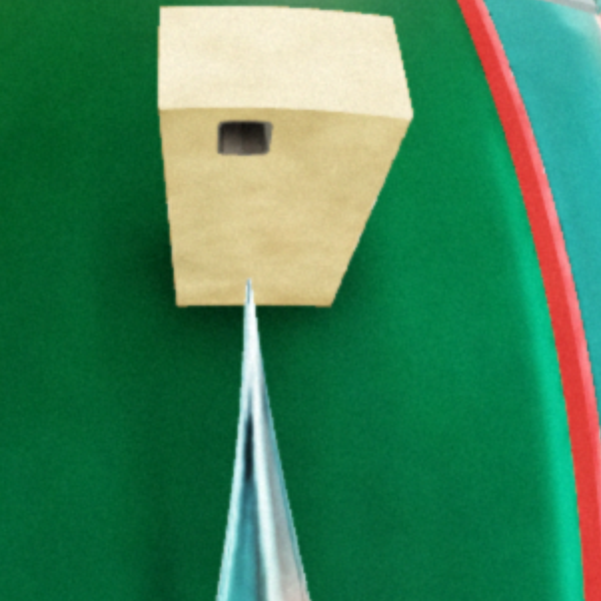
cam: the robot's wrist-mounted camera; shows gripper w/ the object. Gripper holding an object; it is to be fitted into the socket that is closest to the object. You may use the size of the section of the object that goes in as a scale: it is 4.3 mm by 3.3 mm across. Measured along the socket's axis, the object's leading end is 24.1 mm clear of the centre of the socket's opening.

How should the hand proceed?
Move the object 1.6 mm further from the camera. Then slide it straight in.
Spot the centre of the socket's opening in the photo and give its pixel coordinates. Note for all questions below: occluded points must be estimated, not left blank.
(244, 138)
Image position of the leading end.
(248, 284)
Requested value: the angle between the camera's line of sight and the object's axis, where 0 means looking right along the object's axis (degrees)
65
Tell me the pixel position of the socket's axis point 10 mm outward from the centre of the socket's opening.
(247, 196)
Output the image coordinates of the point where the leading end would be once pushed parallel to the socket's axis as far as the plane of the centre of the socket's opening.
(240, 131)
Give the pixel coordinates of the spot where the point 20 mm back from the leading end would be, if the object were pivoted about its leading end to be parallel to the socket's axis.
(254, 445)
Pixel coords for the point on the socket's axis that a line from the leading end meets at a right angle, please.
(252, 290)
